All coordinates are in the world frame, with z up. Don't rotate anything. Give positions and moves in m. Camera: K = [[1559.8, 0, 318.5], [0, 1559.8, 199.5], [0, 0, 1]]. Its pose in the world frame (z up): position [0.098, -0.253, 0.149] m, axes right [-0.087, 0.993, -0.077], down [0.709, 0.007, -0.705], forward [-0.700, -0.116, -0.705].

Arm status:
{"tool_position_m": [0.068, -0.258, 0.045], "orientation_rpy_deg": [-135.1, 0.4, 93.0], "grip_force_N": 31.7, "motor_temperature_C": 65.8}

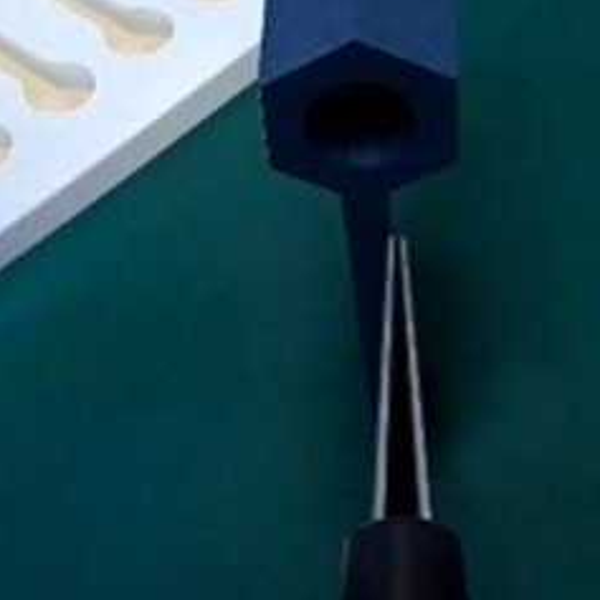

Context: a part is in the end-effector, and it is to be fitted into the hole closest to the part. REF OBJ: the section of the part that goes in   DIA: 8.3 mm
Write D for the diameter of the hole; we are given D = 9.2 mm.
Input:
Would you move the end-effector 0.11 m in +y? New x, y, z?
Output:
[0.068, -0.148, 0.045]

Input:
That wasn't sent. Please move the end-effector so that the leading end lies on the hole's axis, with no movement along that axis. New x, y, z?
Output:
[0.068, -0.261, 0.044]
